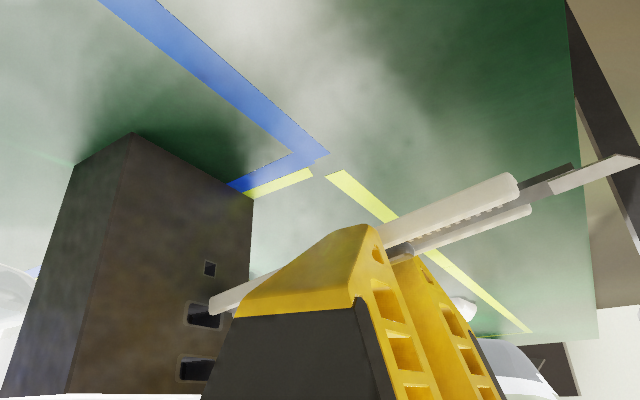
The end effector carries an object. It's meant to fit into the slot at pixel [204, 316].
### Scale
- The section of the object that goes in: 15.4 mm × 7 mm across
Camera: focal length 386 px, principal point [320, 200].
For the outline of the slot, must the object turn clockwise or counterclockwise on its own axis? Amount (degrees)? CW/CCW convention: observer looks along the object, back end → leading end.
Counterclockwise, 1 deg
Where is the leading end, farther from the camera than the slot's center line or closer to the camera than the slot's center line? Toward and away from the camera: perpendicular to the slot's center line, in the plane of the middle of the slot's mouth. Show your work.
Leading end at [222, 309], slot at [204, 316]
Gap along the axis ≈ 2.1 mm
Pushed straight in, it lands at [219, 310]
Its miss has a component of 15.3 px farther from the camera
Scale that way ≈ 1.96 px/mm
Offset = 15.3 / 1.96 = 7.8 mm
=> Farther
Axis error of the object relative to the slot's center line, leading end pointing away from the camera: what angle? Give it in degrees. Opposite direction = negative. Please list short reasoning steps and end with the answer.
If it were straight, the object would be seen about 44° from end-on
It's seen about 41° from end-on
Its back end leans 44 - 41 = 3° closer to the camera, so its leading end points farther from the camera
=> 3
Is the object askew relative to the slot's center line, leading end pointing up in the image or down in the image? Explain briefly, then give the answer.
Leading end at [222, 309]
50 mm back along its center line: [319, 271]
If it were straight, that would be at [328, 289]
The difference has a component of 18.4 px up in the image
At about 3.03 px/mm, that's 18.4 / 3.03 = 6.1 mm
Its back end leans asin(6.1 / 50) = 7° that way, so its leading end points down in the image
=> Down
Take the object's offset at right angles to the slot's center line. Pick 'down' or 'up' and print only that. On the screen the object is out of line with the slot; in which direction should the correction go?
down
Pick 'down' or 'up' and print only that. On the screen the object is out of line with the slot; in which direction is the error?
up
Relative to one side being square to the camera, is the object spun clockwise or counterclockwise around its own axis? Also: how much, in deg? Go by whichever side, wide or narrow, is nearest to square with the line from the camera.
Clockwise, 26 deg
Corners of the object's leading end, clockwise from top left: [207, 297], [237, 304], [237, 321], [206, 315]
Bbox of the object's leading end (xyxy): [206, 297, 237, 321]
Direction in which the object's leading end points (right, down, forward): [-0.77, 0.39, 0.50]
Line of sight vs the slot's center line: 42 deg
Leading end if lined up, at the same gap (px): [208, 315]
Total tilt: 8 deg
